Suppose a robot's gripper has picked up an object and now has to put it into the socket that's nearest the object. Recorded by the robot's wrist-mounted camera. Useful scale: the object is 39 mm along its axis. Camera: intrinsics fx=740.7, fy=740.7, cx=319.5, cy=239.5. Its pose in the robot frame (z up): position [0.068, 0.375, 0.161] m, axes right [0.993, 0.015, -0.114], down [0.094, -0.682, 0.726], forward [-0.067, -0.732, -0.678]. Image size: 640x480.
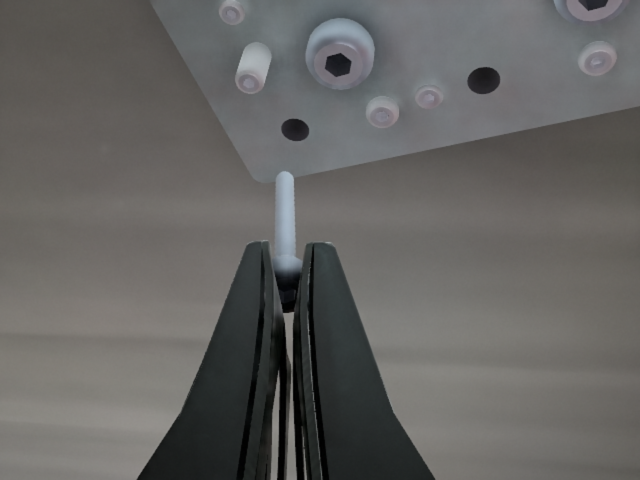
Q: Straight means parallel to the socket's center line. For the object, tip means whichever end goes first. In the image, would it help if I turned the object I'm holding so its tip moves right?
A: Yes
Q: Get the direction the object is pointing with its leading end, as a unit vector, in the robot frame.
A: [-0.15, -0.29, -0.95]
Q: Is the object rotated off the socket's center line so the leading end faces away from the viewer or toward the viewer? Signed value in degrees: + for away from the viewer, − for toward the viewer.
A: 18
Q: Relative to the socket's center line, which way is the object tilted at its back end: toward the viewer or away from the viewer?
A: Toward
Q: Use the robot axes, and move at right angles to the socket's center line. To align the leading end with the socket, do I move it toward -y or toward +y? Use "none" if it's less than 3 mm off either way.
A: none
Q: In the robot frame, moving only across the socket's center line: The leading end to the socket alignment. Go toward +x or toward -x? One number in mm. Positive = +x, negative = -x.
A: -0.4
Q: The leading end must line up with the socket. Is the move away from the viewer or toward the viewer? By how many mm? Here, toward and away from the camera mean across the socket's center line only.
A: Away, 2.0 mm
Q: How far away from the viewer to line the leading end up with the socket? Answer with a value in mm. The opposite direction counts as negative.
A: 2.0
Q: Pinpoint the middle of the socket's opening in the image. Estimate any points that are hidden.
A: (295,130)
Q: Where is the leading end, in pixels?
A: (284,178)
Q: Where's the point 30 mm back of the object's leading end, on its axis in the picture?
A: (285,260)
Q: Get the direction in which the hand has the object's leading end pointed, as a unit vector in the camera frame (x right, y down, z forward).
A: [-0.04, -0.50, 0.86]
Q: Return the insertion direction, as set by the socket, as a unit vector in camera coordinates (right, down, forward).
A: [0.11, -0.73, 0.68]
